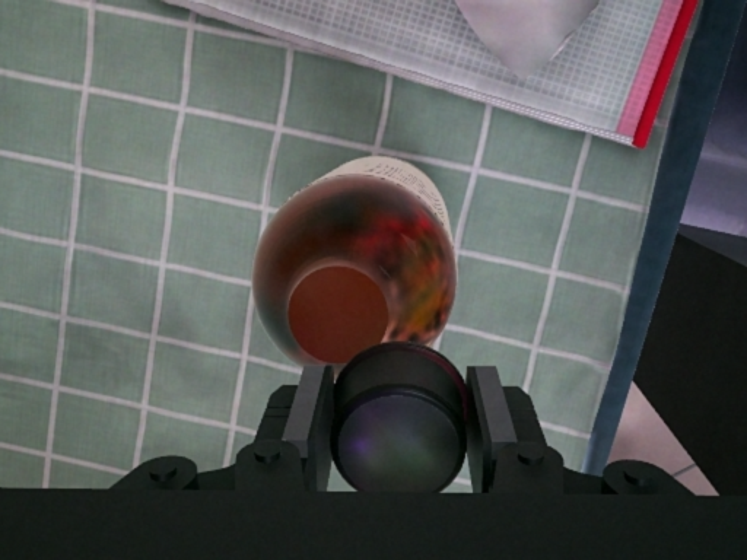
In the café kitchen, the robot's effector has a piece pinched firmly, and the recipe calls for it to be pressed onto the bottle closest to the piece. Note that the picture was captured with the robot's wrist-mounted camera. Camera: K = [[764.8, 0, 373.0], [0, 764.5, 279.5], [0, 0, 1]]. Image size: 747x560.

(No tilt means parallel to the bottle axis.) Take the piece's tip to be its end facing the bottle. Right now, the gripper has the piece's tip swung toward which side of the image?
Left
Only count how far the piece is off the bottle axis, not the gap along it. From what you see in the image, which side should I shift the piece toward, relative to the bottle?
The left
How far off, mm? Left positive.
-20.5 mm
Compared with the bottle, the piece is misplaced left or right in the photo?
Right
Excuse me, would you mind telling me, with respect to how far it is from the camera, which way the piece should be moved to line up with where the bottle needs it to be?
Nearer the camera
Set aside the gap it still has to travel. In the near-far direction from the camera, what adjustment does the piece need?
Move it nearer the camera.
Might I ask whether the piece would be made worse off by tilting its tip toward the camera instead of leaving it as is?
Yes
